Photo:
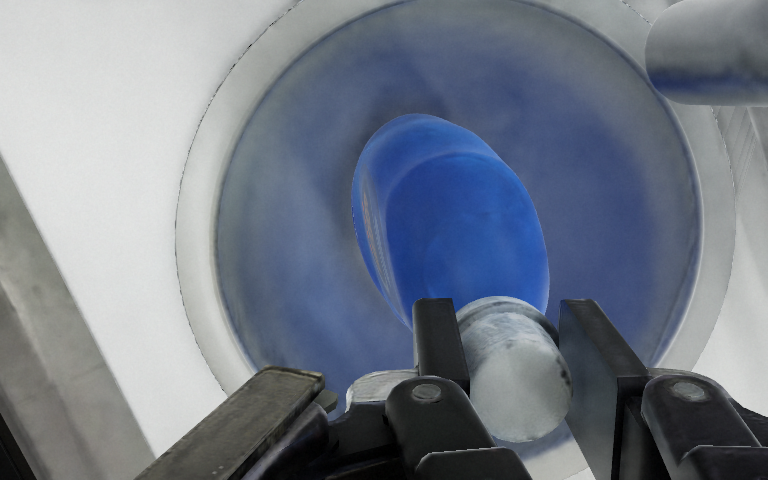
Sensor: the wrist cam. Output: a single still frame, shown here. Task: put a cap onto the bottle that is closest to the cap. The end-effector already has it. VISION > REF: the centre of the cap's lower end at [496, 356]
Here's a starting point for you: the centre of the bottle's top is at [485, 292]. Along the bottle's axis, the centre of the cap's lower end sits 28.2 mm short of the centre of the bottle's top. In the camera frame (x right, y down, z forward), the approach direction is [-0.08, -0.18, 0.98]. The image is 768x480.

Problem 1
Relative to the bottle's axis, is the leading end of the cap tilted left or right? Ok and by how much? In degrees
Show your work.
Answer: Leading end at [496, 356]
20 mm back along its center line: [516, 385]
If it were straight, that would be at [519, 390]
The difference has a component of 3.4 px left
At about 5.39 px/mm, that's 3.4 / 5.39 = 0.6 mm
Its rear end leans asin(0.6 / 20) = 2° that way, so its leading end points right
=> Right, 2°

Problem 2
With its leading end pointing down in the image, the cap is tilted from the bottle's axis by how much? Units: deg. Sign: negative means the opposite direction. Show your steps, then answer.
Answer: Leading end at [496, 356]
20 mm back along its center line: [516, 385]
If it were straight, that would be at [519, 390]
The difference has a component of 5.1 px up in the image
At about 5.22 px/mm, that's 5.1 / 5.22 = 1.0 mm
Its rear end leans asin(1.0 / 20) = 3° that way, so its leading end points down in the image
=> 3

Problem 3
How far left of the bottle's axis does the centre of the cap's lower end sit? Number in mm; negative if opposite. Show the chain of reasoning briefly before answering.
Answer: Leading end at [496, 356], bottle at [485, 292]
Gap along the axis ≈ 28.2 mm
Pushed straight on, it lands at [471, 319]
Its miss has a component of 13.2 px left
Scale that way ≈ 4.17 px/mm
Offset = 13.2 / 4.17 = 3.2 mm
=> 3.2

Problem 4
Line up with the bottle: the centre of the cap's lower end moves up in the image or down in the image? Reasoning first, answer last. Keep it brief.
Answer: Leading end at [496, 356], bottle at [485, 292]
Gap along the axis ≈ 28.2 mm
Pushed straight on, it lands at [471, 319]
Its miss has a component of 26.6 px down in the image
Scale that way ≈ 4.1 px/mm
Offset = 26.6 / 4.1 = 6.5 mm
=> Up
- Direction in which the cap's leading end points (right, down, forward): [-0.05, -0.13, 0.99]
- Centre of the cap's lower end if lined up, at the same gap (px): [512, 325]
